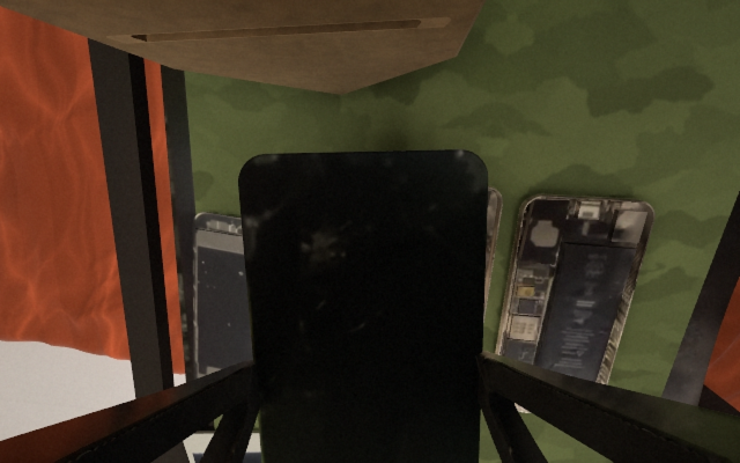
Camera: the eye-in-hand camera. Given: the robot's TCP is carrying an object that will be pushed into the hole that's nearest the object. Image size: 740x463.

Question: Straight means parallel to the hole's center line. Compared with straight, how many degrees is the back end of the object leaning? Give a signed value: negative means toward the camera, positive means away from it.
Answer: -6°
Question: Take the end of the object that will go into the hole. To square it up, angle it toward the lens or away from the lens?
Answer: Toward the lens
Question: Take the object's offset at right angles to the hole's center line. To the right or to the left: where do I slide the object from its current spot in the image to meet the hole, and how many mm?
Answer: To the left, 23.5 mm
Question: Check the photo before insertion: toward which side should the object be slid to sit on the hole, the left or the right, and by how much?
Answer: The left, 23.5 mm
